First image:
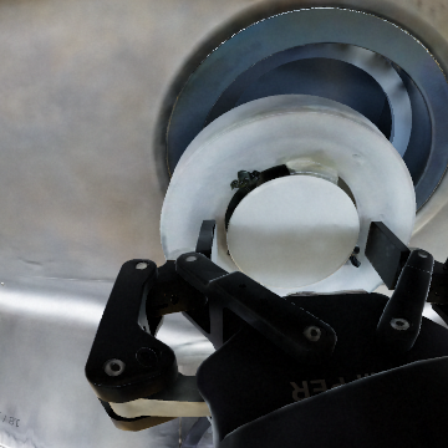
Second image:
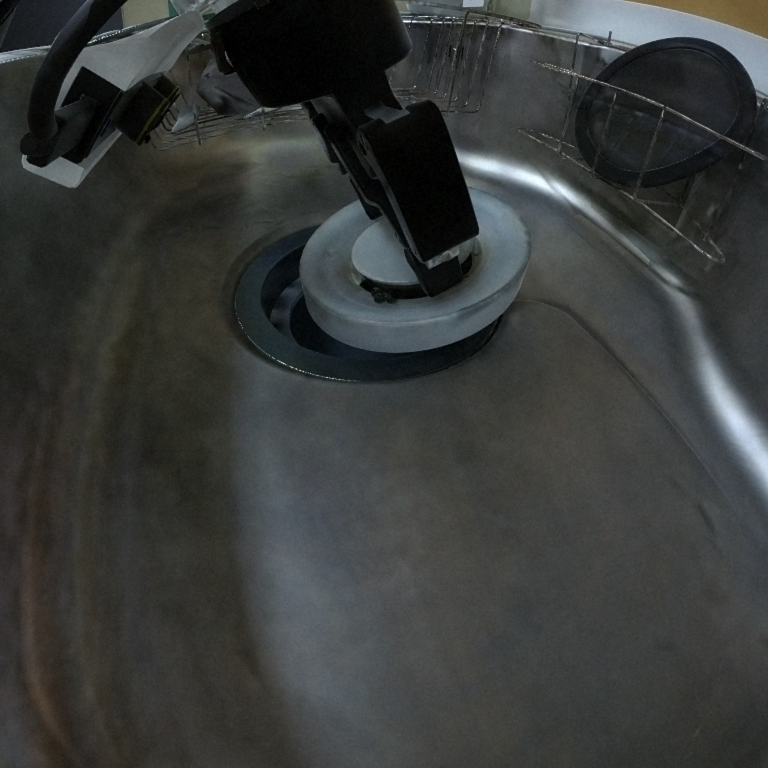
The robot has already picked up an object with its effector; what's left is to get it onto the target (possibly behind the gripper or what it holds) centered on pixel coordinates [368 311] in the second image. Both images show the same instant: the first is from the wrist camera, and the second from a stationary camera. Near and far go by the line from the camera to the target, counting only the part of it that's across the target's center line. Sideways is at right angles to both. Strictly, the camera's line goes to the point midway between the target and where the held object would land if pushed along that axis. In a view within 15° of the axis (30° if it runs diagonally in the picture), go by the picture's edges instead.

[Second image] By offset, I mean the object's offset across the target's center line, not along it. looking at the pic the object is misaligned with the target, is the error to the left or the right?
to the right
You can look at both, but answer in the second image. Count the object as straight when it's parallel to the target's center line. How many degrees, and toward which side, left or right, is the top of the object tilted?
14 degrees, left
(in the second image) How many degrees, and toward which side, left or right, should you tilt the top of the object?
14 degrees, right
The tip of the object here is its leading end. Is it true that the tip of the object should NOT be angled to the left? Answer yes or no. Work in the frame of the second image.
no
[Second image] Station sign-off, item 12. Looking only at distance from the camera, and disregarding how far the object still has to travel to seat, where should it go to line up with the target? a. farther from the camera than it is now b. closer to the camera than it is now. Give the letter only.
a
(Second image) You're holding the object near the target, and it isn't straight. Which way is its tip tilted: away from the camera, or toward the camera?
away
